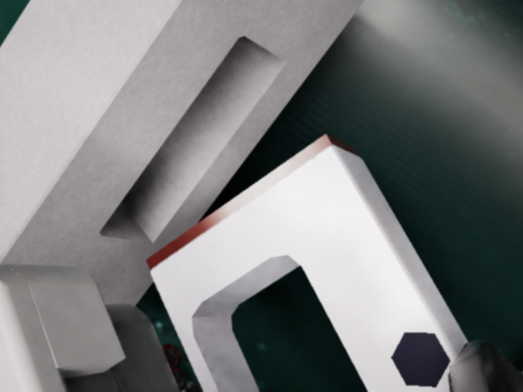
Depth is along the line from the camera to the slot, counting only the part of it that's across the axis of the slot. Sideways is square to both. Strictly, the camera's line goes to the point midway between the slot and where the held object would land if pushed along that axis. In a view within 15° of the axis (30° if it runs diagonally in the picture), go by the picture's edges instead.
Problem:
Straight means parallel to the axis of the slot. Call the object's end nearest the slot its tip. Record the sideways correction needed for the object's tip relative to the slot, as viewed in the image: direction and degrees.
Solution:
Left, 15°

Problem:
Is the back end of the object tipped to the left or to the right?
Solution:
left

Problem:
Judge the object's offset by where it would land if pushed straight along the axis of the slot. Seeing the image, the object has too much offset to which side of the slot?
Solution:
The right

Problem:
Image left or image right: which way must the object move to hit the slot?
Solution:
Image left

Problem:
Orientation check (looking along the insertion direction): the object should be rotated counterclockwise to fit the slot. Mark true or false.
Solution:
True

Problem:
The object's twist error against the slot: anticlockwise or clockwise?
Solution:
The twist error is clockwise.

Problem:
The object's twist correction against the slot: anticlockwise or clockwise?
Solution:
The twist correction is anticlockwise.

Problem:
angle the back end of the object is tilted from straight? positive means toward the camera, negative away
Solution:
-11°

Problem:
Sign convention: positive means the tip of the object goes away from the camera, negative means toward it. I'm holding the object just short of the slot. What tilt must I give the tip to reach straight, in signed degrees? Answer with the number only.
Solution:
11

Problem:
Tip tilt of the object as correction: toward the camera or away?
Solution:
As correction, the tip should be tilted 11° away from the camera.

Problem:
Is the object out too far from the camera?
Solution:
Yes

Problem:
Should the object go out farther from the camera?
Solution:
No

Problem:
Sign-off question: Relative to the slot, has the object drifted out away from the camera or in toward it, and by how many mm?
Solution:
Out away from the camera, 15.4 mm
